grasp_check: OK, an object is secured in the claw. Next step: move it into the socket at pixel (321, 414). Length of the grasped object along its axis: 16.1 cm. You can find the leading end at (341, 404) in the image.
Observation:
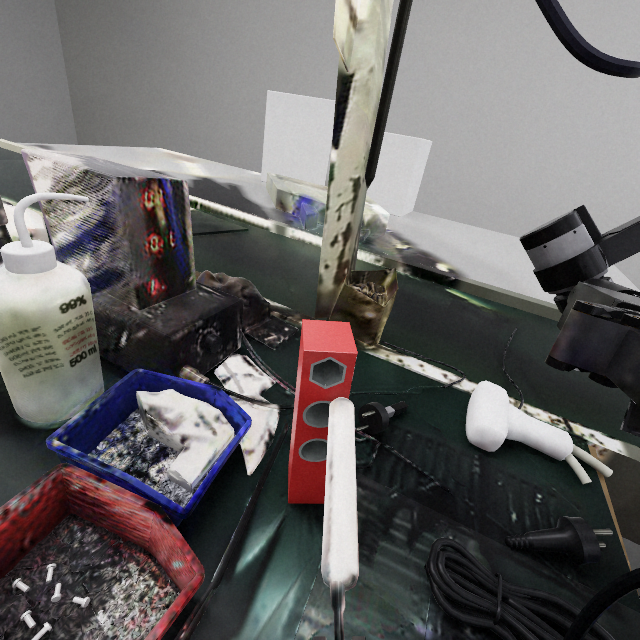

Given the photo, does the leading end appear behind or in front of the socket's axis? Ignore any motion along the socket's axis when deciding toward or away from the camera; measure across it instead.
in front
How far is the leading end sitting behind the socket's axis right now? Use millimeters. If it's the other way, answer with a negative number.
-8
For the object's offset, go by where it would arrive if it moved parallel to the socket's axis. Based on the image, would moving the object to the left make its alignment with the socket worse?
No
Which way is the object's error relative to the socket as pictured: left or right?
Right
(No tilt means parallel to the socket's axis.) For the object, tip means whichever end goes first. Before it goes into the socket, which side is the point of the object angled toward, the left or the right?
It's angled toward the right.
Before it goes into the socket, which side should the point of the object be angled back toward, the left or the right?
It should be angled back toward the left.
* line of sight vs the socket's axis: 45 degrees
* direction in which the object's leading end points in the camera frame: [0.05, -0.52, 0.85]
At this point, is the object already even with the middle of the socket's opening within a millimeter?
yes
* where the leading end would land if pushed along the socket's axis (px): (341, 403)
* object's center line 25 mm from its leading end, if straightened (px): (346, 432)
